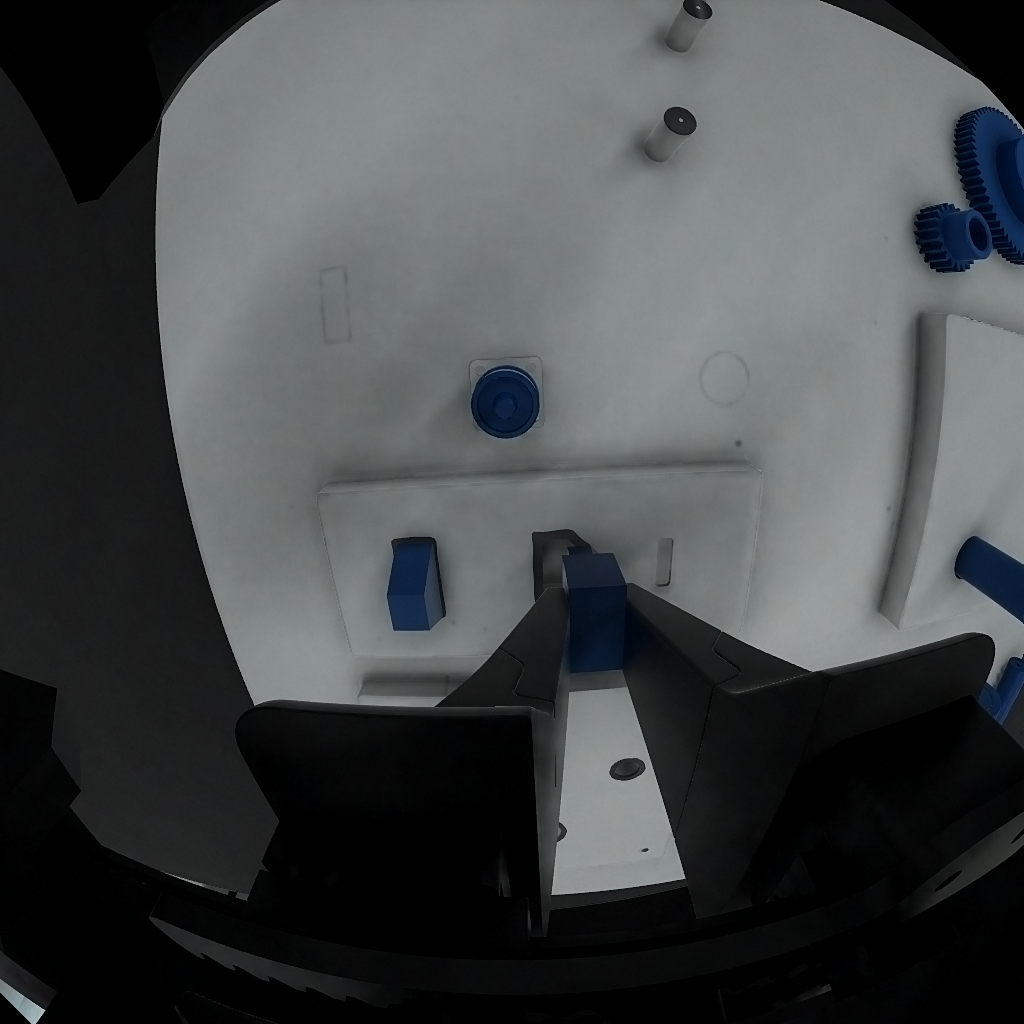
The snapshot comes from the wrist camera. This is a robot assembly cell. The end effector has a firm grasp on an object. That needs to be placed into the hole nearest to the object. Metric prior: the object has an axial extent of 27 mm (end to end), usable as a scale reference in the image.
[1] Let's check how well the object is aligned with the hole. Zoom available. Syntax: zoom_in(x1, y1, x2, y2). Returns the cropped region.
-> zoom_in(510, 500, 660, 650)
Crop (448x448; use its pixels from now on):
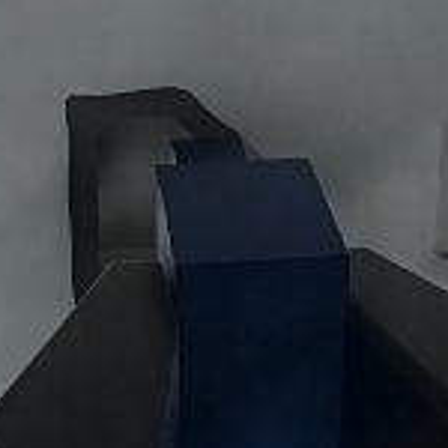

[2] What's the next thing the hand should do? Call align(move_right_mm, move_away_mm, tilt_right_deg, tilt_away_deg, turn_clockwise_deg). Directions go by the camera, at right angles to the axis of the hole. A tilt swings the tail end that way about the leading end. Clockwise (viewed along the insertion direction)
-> align(-5.0, -1.9, 1, 1, 0)

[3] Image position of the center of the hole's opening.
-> [155, 215]

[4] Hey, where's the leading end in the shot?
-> [217, 226]

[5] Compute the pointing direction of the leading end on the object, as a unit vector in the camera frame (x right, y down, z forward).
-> [0.02, -0.32, 0.95]

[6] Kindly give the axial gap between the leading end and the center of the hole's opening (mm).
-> 1 mm

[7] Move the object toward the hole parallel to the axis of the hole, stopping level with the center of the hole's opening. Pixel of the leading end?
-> [216, 221]
